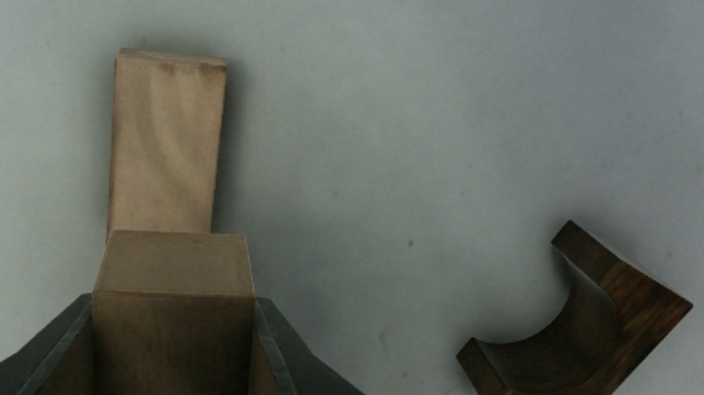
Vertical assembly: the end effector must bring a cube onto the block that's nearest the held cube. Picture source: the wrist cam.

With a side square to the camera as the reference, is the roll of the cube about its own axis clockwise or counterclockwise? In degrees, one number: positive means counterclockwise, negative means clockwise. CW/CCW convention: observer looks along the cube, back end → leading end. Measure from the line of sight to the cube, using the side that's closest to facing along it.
+1
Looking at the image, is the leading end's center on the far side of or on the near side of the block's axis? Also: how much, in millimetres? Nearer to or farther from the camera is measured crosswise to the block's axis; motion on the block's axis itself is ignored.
Near side, 0.8 mm
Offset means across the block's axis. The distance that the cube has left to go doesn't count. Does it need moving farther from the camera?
Yes.
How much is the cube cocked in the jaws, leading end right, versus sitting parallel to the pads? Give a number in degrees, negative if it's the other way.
-1
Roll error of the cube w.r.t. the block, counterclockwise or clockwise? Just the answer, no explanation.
Counterclockwise
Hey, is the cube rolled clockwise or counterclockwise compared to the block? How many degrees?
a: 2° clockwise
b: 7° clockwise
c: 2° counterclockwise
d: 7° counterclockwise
c
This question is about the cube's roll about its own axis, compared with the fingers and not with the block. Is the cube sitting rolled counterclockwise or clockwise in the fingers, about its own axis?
Clockwise
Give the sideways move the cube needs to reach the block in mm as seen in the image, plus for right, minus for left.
-5.7 mm
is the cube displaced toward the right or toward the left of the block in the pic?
toward the right
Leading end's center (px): [176, 290]
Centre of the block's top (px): [159, 216]
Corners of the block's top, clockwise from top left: [113, 55], [228, 66], [198, 352], [100, 346]
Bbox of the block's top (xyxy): [100, 55, 228, 352]
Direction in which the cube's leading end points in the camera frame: [-0.03, -0.34, 0.94]
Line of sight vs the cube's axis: 28°
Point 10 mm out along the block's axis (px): [158, 230]
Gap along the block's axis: 44.8 mm
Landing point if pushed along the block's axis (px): [179, 215]
